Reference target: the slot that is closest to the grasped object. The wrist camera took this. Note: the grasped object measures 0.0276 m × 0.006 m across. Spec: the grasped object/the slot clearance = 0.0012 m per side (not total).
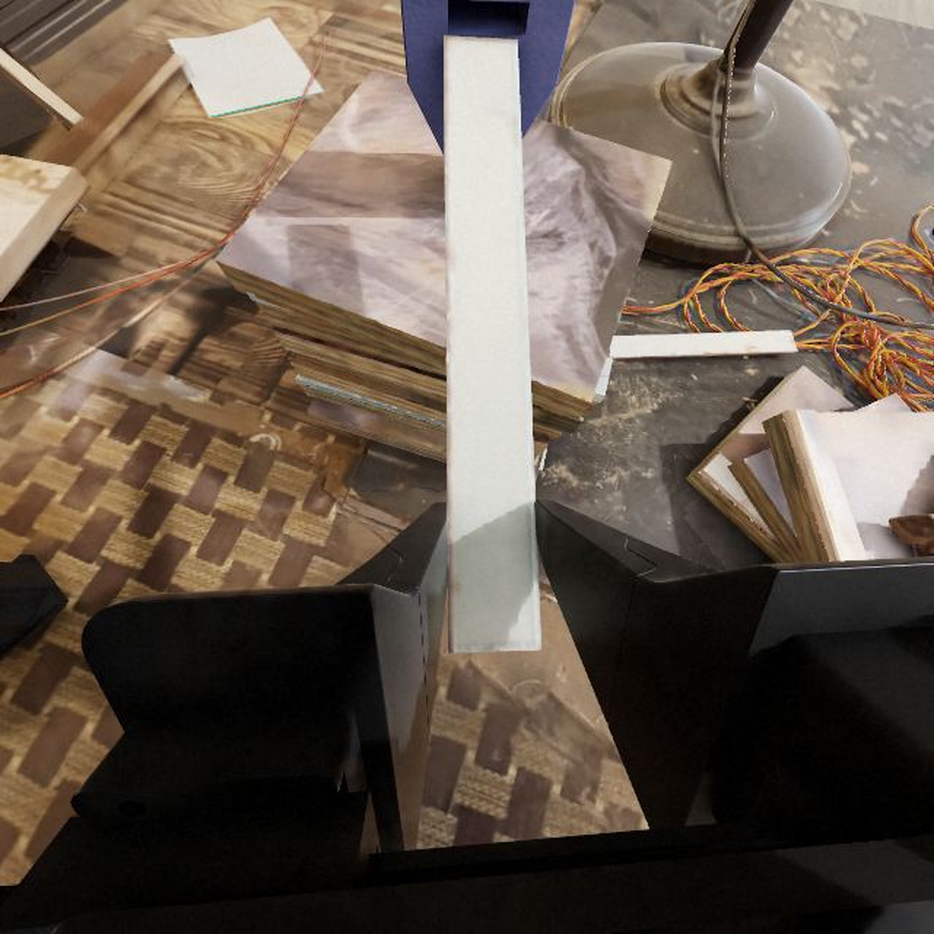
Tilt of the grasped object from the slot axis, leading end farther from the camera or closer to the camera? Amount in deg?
Closer, 9 deg
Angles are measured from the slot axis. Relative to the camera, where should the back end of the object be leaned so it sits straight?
Toward the camera
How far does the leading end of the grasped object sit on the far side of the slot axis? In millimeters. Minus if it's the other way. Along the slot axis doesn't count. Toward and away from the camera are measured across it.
3.2
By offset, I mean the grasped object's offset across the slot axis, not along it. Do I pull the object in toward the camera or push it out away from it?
Pull it in toward the camera, 3.2 mm.
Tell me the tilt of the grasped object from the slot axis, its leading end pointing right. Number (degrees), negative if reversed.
7
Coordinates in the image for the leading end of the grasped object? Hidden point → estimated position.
(480, 47)
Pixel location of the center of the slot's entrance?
(488, 18)
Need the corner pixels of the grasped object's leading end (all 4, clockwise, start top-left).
(443, 35), (517, 39), (514, 59), (443, 56)
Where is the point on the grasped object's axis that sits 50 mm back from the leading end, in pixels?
(482, 164)
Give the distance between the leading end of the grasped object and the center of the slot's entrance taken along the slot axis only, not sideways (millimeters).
7.2 mm
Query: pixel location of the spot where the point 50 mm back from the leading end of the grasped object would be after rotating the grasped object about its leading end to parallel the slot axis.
(494, 135)
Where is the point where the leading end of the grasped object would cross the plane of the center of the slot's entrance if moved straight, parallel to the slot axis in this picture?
(478, 36)
